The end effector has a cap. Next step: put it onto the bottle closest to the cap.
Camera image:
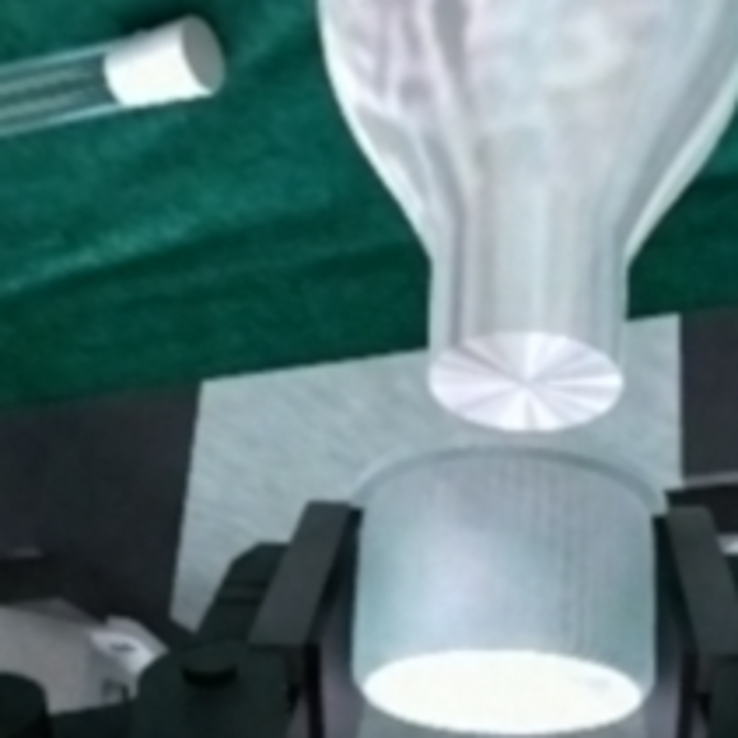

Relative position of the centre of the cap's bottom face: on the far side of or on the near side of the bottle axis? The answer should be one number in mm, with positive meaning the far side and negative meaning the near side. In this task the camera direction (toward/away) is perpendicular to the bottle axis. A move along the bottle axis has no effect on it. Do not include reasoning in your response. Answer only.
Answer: -23.8
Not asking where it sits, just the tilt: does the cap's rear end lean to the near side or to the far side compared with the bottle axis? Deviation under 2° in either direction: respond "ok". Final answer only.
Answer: ok
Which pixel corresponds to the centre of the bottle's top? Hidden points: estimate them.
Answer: [525, 385]
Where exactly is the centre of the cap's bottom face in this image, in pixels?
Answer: [508, 505]
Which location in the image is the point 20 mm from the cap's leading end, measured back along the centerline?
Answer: [503, 677]
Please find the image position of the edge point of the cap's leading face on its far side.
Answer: [507, 565]
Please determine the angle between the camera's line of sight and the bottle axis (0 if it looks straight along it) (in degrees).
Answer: 61°
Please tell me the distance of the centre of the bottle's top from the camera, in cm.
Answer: 18.8 cm
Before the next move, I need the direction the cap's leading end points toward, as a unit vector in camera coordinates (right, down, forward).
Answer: [0.02, -0.92, 0.38]
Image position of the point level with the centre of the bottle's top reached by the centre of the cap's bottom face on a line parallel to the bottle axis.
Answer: [517, 285]
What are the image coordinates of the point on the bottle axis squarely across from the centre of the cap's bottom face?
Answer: [518, 583]
